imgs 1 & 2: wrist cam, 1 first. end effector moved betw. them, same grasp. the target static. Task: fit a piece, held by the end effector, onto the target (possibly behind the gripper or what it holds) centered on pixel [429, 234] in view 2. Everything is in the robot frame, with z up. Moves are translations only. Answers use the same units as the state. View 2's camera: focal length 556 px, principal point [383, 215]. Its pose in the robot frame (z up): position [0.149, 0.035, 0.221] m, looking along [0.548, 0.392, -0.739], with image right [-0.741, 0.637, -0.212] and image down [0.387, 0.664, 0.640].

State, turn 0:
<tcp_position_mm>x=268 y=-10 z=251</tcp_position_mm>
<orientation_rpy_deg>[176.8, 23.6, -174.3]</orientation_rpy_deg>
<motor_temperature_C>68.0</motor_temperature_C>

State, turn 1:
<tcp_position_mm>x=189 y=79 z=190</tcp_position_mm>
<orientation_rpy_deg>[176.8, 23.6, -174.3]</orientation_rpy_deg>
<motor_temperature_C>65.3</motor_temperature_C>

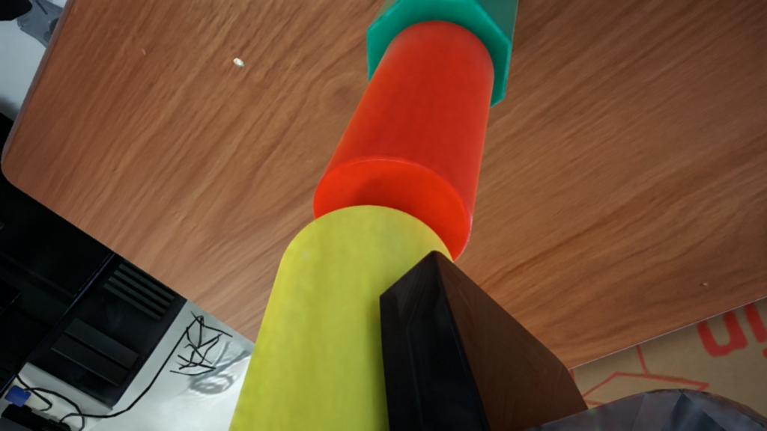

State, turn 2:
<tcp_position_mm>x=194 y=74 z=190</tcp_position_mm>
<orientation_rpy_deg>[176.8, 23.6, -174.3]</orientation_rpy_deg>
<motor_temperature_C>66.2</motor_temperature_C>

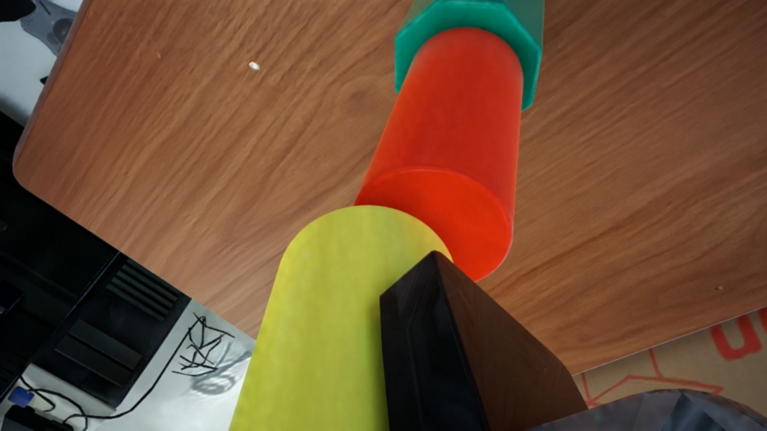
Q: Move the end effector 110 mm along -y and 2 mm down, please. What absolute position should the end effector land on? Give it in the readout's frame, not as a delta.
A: x=194 y=-36 z=188

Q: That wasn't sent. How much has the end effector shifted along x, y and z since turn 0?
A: x=-74 y=84 z=-61
